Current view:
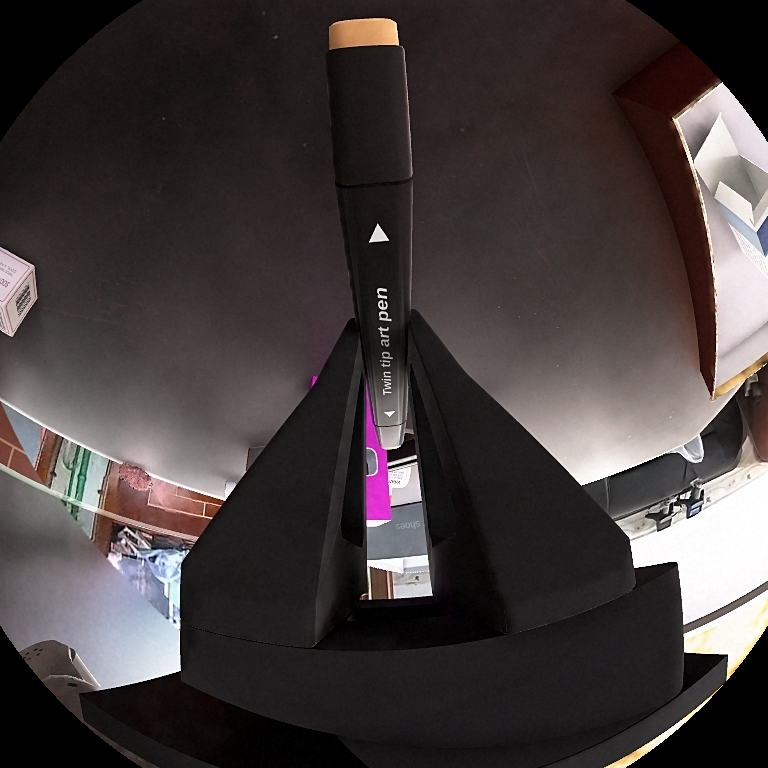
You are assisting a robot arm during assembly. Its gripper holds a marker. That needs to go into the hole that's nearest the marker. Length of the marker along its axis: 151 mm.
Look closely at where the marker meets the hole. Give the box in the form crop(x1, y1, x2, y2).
crop(330, 350, 490, 510)
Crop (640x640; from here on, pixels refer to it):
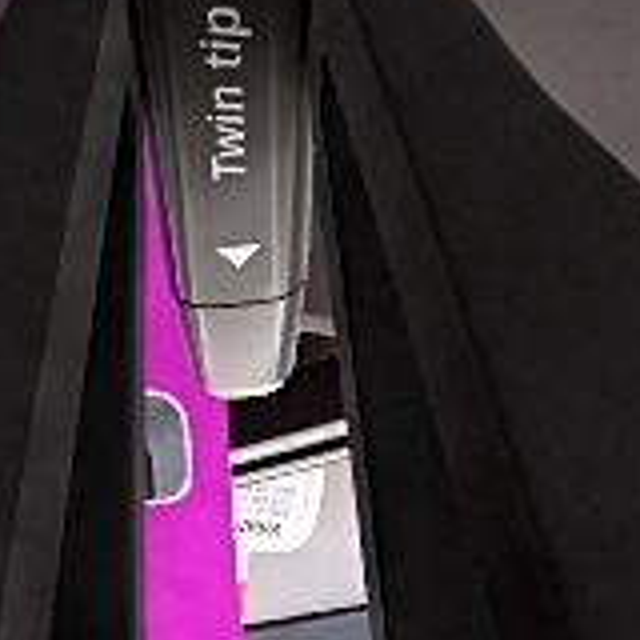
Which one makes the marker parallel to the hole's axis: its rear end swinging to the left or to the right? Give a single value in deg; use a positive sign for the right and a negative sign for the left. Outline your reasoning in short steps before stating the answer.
Leading end at (241, 359)
50 mm back along its center line: (226, 130)
If it were straight, that would be at (430, 143)
The difference has a component of 192.7 px to the left
At about 10.56 px/mm, that's 192.7 / 10.56 = 18.2 mm
Its rear end leans asin(18.2 / 50) = 21° that way, so its leading end points to the right
So: 21
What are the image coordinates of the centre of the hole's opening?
(132, 445)
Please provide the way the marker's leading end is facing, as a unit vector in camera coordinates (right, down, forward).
[0.04, 0.55, 0.83]
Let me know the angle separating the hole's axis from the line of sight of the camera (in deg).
25°
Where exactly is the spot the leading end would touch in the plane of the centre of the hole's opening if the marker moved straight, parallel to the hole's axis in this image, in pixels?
(161, 447)
